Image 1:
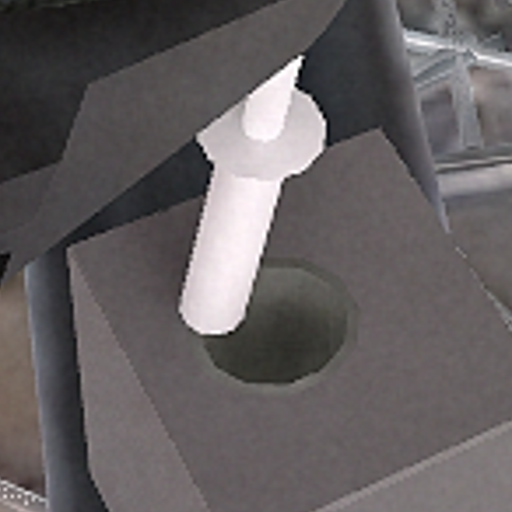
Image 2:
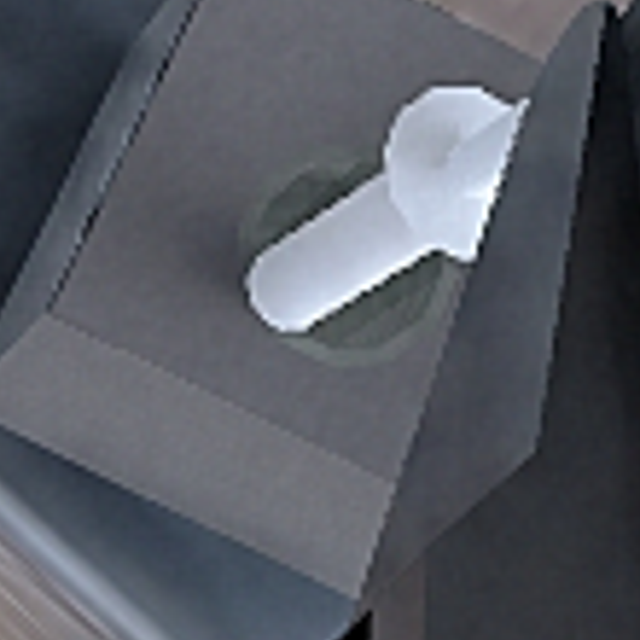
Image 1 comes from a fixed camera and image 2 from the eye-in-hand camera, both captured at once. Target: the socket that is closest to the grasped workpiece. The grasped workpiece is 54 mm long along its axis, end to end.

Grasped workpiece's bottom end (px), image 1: (212, 307)
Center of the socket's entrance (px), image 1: (274, 324)
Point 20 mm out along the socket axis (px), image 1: (274, 169)
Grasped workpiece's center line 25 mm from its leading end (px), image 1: (262, 119)
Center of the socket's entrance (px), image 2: (348, 253)
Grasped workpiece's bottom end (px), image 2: (287, 287)
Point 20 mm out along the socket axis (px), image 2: (445, 179)
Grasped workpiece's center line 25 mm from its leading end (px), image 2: (473, 166)
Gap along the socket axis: 2 mm
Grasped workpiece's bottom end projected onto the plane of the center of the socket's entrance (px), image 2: (281, 292)
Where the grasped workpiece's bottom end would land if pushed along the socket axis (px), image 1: (212, 319)
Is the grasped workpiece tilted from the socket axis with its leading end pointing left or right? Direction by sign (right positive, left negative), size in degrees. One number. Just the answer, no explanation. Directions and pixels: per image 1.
-9
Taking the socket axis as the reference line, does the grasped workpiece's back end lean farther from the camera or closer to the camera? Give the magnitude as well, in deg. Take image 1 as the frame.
Closer, 3 deg
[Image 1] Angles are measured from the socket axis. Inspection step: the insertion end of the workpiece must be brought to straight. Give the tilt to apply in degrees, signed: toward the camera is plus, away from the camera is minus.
3°
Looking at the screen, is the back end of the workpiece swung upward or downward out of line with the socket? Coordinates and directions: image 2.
upward
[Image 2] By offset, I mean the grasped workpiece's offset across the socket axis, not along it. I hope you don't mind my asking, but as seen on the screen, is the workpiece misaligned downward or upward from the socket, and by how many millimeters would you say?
Downward, 2 mm
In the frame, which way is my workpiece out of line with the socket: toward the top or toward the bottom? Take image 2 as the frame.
bottom
